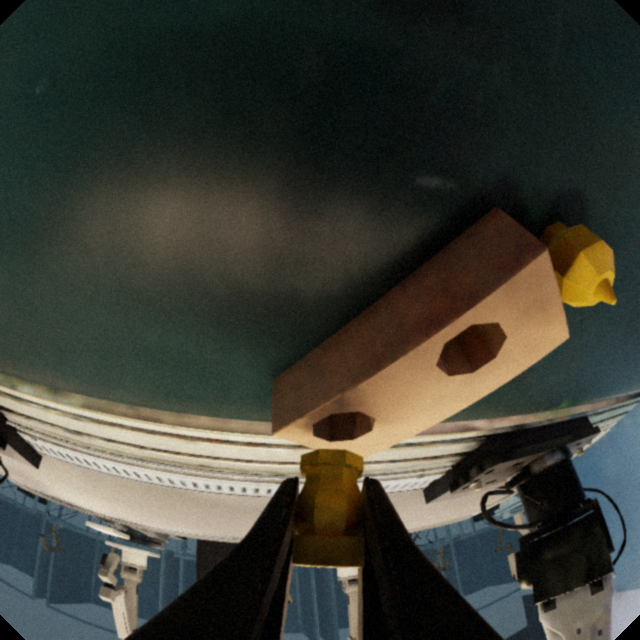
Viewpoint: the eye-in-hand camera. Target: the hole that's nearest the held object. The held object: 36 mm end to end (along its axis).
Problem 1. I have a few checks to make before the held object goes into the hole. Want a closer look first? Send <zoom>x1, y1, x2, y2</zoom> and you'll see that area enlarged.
<zoom>200, 380, 450, 630</zoom>
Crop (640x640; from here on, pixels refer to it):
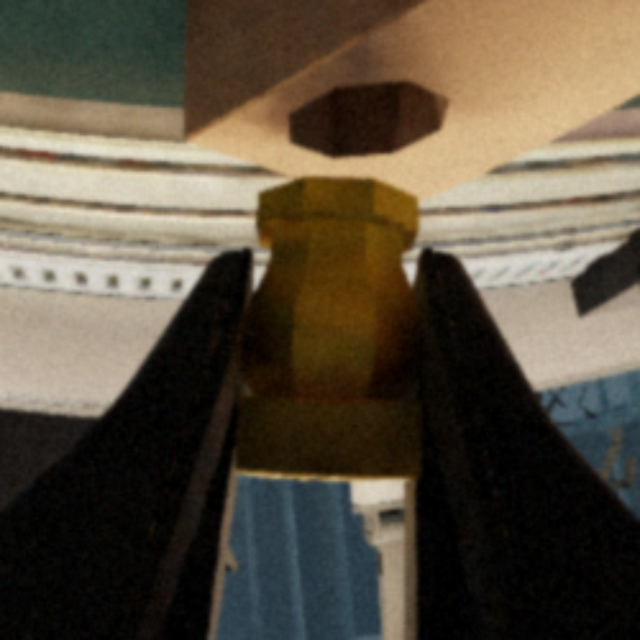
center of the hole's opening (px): (368, 123)
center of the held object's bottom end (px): (337, 205)
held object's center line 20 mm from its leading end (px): (332, 353)
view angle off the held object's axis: 69°
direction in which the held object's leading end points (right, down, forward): [0.05, -0.67, 0.74]
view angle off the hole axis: 63°
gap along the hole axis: 12.9 mm
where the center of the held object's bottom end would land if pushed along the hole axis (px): (328, 120)
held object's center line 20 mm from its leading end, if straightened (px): (353, 352)
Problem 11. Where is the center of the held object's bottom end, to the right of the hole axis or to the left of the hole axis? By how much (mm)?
5.4 mm left
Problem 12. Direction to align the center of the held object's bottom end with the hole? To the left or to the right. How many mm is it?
5.4 mm right
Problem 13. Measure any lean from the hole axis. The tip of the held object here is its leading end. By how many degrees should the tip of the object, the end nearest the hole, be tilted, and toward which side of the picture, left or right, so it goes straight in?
7° to the left
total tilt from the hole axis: 7°
